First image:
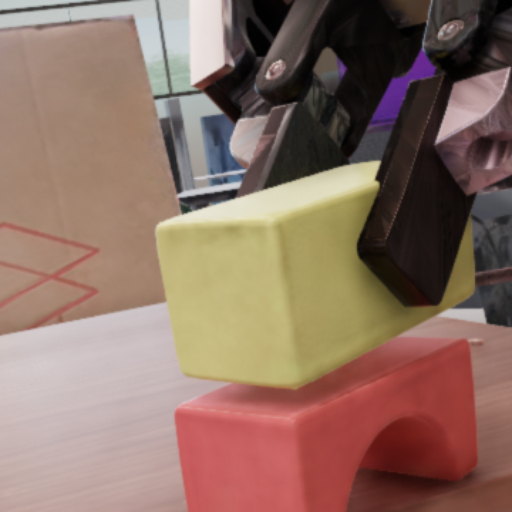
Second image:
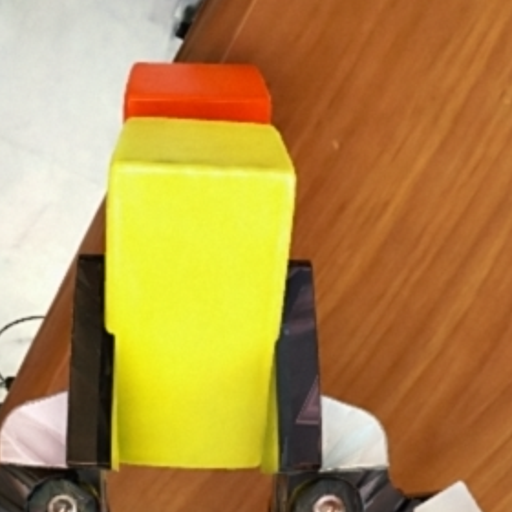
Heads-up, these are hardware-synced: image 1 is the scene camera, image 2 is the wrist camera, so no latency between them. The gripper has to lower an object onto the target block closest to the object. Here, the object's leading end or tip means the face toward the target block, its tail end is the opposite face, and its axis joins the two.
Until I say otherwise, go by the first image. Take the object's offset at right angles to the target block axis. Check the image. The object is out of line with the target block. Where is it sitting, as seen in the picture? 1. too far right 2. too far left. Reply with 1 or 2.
1
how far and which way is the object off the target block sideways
1.9 mm right
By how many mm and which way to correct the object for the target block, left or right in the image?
1.9 mm left
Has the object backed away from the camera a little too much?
Yes
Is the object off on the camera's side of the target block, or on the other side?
the other side
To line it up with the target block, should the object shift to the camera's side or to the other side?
the camera's side
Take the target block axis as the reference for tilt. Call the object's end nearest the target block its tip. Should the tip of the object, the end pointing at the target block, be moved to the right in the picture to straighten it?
No
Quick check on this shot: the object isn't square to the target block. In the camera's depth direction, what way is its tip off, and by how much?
Away from the camera, 4°
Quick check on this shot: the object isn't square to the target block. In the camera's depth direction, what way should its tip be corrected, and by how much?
Toward the camera, 4°
